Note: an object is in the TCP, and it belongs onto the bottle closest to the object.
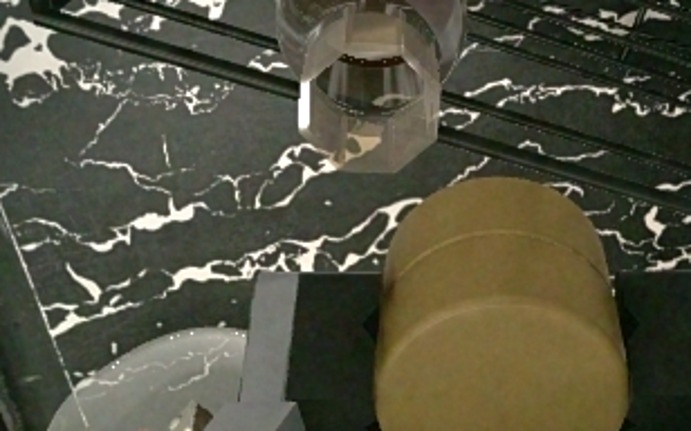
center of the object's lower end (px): [495, 268]
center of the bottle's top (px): [370, 109]
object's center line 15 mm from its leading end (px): [499, 340]
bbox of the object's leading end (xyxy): [386, 174, 604, 354]
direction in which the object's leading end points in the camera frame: [-0.04, -0.46, 0.89]
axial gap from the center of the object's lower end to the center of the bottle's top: 36.5 mm
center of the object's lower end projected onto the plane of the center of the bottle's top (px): [472, 161]
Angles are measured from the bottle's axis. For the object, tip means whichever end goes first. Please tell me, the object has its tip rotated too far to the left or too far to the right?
Too far to the right.
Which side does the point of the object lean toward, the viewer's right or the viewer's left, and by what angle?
The viewer's right, 4°
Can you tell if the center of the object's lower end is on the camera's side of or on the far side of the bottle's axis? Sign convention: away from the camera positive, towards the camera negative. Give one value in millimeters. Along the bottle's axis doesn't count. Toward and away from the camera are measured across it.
11.0
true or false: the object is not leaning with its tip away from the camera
true
